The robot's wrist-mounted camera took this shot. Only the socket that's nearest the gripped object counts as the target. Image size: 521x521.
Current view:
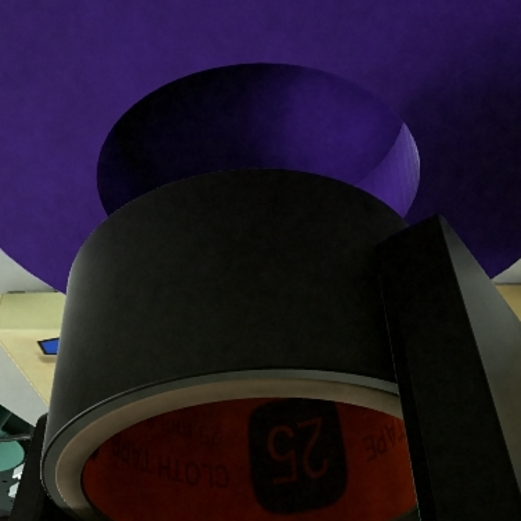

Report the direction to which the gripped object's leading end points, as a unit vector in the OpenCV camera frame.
[0.00, -0.75, 0.66]
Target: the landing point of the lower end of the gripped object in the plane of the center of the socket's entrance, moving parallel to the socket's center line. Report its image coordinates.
(246, 190)
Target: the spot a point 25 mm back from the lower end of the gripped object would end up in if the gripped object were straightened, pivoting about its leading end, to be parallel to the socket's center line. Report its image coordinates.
(238, 494)
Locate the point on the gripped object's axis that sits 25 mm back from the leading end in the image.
(254, 485)
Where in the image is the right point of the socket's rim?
(417, 195)
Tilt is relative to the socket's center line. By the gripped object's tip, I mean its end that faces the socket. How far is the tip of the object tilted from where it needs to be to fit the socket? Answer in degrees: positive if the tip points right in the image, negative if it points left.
-4°
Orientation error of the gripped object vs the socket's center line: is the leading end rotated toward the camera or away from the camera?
away
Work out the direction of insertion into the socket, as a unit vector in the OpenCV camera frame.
[0.06, -0.82, 0.57]
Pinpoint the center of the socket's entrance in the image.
(253, 193)
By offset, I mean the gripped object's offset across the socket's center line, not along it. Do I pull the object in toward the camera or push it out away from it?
Push it out away from the camera, 0.8 mm.
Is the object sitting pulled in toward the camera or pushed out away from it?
Pulled in toward the camera, 0.8 mm.
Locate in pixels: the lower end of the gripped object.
(243, 302)
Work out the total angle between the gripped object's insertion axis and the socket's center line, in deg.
8°
